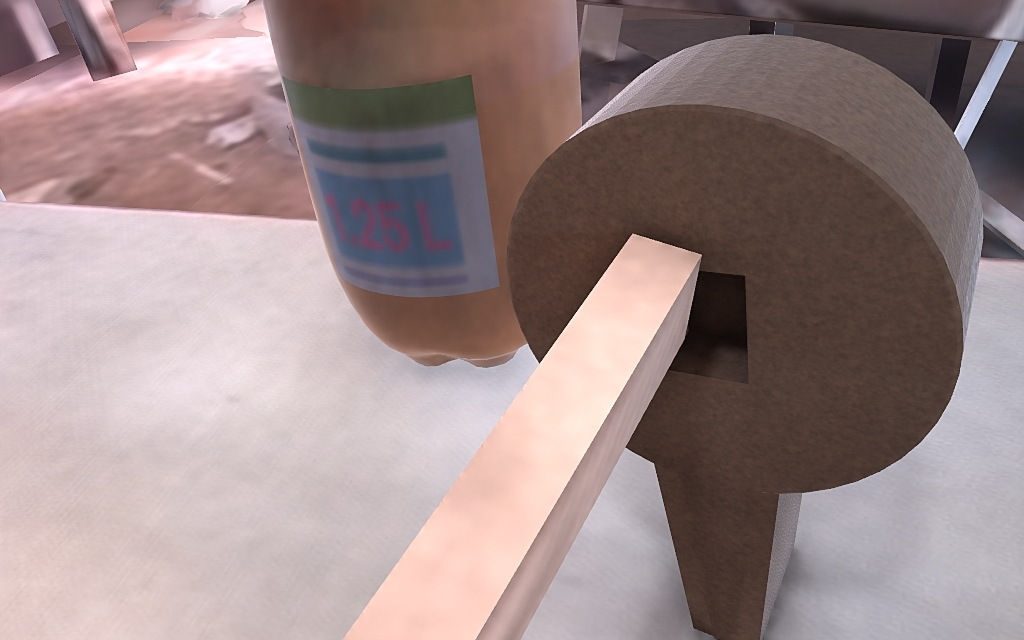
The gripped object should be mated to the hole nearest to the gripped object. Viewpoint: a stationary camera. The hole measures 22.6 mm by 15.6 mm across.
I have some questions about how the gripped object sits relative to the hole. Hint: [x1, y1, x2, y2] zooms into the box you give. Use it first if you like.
[390, 70, 960, 640]
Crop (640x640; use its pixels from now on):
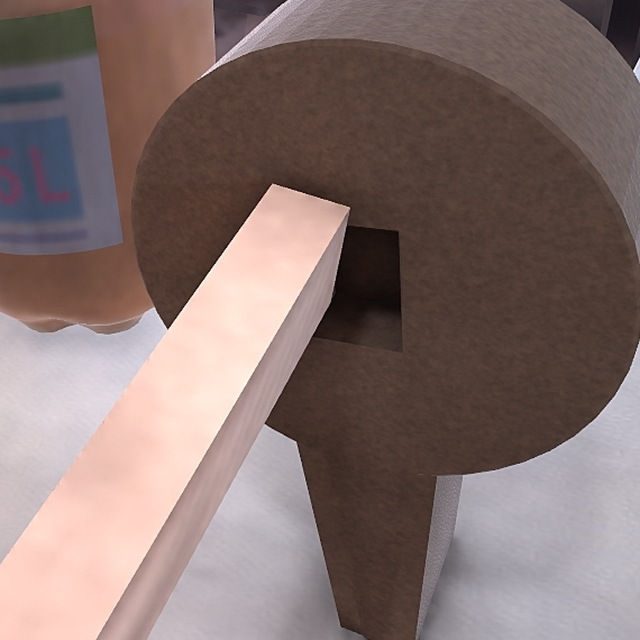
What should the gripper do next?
Tilt the gripped object's tail end 3 deg nearer to the camera, pivoting on its leading end. Turn it 14 deg anticlockwise, as seen from its tail end. Shift the gripped object 9.7 mm to the right and 3.8 mm further from the camera. Then push it straight in.
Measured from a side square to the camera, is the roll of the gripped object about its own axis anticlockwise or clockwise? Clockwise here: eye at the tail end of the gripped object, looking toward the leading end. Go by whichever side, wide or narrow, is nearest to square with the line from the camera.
anticlockwise
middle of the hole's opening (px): [350, 287]
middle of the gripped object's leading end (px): [302, 244]
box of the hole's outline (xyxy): [297, 220, 402, 352]
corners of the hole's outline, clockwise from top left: [297, 220], [398, 230], [402, 352], [309, 336]
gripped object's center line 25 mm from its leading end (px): [237, 350]
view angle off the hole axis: 40 deg
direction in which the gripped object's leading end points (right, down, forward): [0.48, -0.60, 0.65]
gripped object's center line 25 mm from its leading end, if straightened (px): [235, 341]
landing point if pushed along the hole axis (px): [307, 238]
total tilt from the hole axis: 3 deg
